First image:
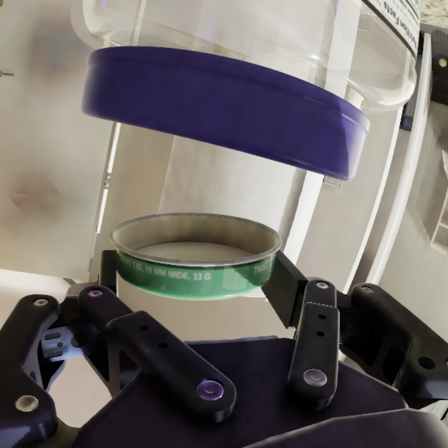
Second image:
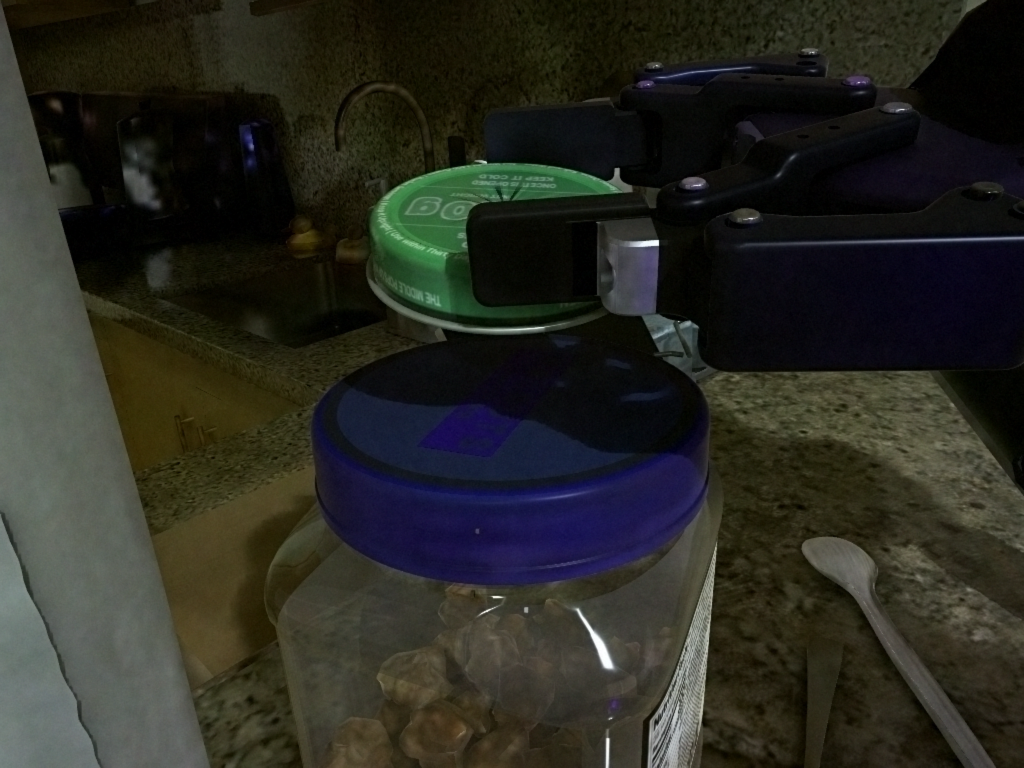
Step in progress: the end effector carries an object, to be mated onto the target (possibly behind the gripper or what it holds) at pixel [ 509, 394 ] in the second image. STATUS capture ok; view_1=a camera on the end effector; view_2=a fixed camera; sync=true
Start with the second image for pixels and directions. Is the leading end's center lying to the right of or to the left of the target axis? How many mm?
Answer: 0 mm
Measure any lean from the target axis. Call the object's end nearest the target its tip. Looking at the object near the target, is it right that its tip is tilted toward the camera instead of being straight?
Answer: No
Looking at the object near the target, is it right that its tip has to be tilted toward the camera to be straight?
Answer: Yes
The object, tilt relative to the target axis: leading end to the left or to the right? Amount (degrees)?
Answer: Left, 1.5 degrees
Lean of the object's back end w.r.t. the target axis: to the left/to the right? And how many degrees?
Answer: Right, 1.5 degrees
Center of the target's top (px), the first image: [217, 143]
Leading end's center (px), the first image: [195, 231]
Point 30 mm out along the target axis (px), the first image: [200, 211]
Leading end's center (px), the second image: [505, 264]
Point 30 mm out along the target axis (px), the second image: [505, 295]
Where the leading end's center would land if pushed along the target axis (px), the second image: [510, 394]
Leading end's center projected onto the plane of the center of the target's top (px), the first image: [218, 143]
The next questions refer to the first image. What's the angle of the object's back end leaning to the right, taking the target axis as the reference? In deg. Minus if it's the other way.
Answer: 12.7
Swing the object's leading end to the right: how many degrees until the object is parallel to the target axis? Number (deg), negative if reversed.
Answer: 12.7
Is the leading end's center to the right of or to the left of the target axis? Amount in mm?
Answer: 0 mm
